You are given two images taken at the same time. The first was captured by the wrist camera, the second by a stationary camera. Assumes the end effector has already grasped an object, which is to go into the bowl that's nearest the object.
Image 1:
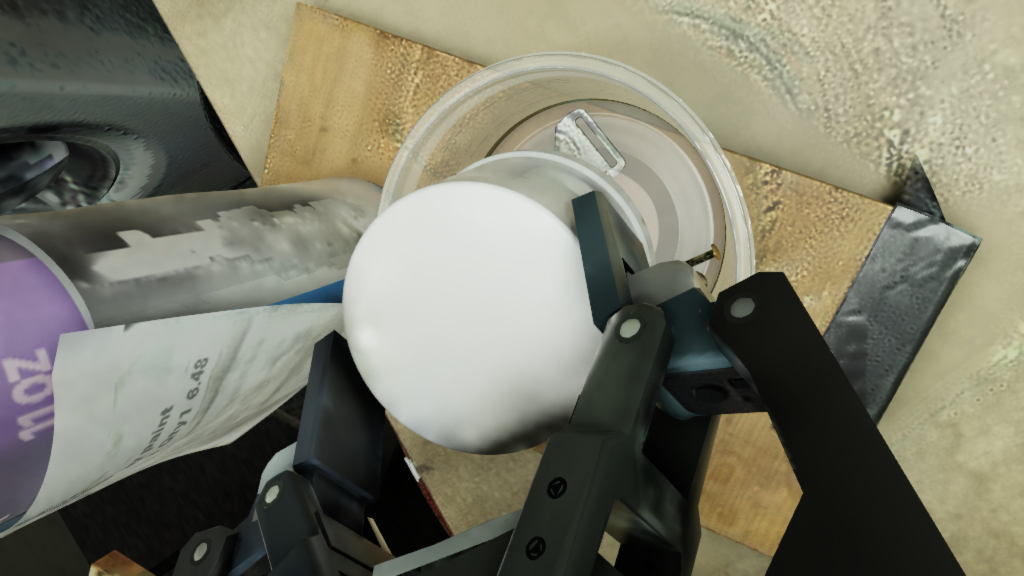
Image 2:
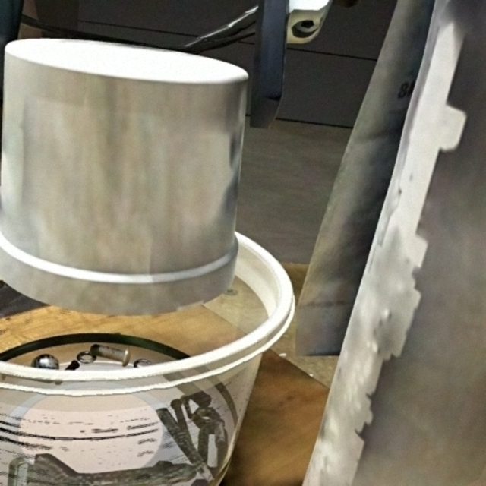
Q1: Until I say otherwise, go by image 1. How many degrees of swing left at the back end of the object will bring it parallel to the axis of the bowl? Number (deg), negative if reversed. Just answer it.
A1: 1
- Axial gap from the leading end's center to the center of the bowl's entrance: 2 mm
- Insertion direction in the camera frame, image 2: [-0.13, 0.91, 0.40]
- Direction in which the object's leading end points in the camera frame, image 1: [0.28, -0.23, 0.93]
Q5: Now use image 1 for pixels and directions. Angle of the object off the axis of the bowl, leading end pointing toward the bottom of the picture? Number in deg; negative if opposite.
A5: -2
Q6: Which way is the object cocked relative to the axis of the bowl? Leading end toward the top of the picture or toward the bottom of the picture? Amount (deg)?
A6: 2° up
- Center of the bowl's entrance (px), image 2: (101, 266)
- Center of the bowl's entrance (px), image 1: (550, 258)
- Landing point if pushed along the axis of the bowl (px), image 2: (118, 266)
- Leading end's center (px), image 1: (535, 269)
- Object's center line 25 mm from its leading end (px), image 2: (124, 179)
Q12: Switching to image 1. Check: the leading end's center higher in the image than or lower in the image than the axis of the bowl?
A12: Lower
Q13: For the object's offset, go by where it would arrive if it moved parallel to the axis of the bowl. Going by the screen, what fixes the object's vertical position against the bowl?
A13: Bring it higher
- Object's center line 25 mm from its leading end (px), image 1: (511, 289)
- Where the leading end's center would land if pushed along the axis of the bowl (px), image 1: (537, 268)
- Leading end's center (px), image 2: (118, 258)
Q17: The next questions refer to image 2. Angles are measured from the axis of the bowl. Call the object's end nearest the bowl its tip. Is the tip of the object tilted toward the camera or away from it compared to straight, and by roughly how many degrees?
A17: Toward the camera, 2°
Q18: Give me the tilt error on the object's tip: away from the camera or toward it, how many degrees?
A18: Toward the camera, 2°
